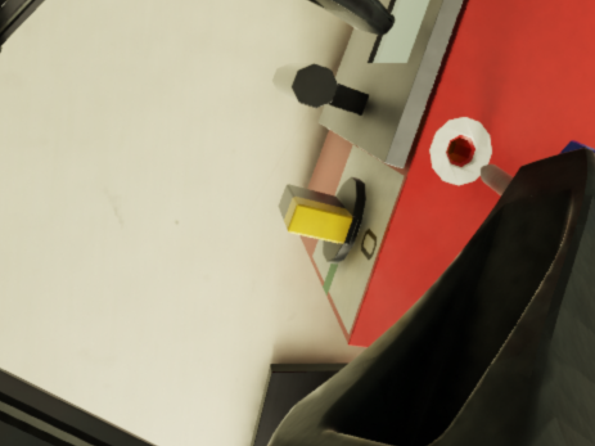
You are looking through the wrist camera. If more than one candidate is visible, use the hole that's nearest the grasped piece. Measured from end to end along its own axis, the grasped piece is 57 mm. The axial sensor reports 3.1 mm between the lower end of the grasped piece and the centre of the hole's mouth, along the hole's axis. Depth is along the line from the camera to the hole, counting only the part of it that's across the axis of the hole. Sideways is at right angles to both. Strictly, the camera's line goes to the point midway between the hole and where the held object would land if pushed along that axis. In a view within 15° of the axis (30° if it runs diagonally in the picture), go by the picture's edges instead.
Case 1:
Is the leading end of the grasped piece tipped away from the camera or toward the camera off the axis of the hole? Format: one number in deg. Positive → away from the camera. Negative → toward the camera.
+1.8
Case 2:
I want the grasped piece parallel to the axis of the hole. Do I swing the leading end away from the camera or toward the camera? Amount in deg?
toward, 1.8 deg
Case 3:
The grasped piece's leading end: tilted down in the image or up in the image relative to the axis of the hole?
up
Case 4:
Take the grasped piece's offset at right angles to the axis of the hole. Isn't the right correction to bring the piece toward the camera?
Yes
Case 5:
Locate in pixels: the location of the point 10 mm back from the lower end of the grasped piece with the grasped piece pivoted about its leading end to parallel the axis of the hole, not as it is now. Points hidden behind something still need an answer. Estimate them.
(499, 175)
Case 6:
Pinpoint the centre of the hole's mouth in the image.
(461, 151)
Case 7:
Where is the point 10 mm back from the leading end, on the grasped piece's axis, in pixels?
(497, 179)
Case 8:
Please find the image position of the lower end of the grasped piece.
(483, 169)
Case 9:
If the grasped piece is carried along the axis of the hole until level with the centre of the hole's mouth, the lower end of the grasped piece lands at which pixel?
(478, 167)
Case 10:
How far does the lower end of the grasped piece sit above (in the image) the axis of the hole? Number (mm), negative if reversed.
-2.7
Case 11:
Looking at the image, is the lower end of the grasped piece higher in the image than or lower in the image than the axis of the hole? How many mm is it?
lower, 2.7 mm
